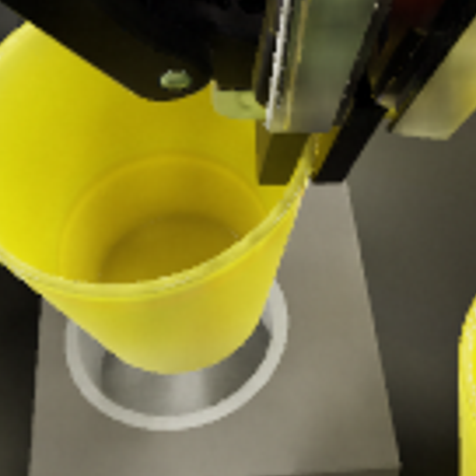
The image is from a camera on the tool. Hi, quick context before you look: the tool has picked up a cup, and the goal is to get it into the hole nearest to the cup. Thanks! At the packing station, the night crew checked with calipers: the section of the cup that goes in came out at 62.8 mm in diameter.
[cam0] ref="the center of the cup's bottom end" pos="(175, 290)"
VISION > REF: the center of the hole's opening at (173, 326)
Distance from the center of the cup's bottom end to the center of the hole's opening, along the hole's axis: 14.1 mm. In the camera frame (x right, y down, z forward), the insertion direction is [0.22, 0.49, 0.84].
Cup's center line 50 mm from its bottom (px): (151, 206)
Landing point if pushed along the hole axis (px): (183, 314)
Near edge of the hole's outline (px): (200, 411)
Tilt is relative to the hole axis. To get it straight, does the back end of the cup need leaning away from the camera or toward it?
Away from the camera
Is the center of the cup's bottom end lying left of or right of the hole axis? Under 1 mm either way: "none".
Right
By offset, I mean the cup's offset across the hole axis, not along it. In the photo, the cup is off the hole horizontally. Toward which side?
The right side
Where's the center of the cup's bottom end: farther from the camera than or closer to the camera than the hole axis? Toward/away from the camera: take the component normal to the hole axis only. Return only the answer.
Farther
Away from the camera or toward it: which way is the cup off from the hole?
away
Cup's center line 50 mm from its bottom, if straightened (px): (142, 181)
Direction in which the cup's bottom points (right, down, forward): [0.18, 0.35, 0.92]
